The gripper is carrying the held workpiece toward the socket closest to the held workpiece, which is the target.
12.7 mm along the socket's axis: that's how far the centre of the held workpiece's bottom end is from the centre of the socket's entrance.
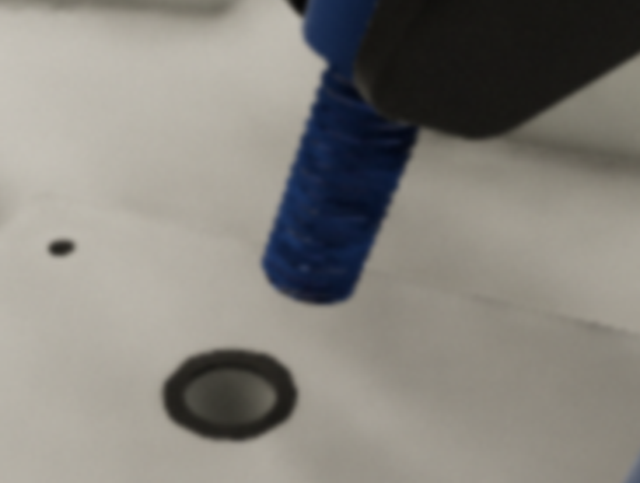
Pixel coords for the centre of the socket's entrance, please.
(229, 392)
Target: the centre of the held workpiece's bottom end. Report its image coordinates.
(306, 276)
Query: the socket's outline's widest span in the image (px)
93
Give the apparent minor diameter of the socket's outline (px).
62
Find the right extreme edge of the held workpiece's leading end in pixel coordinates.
(355, 285)
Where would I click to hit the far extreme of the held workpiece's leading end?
(306, 250)
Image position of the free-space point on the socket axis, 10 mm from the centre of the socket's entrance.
(231, 314)
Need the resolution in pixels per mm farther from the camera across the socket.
7.2
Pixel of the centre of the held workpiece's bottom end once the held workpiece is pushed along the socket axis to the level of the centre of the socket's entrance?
(296, 380)
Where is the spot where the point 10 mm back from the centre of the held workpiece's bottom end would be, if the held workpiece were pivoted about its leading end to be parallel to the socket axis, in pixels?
(316, 177)
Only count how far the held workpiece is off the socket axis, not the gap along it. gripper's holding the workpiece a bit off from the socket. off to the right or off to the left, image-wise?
to the right
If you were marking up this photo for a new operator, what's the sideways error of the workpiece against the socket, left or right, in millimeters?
Right, 6.2 mm
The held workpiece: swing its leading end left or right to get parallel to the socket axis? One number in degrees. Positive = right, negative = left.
12
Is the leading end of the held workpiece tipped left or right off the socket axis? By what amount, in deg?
12 deg left
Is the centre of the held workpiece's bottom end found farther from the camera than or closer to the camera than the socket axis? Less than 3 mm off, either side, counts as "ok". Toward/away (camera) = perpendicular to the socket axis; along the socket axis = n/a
ok
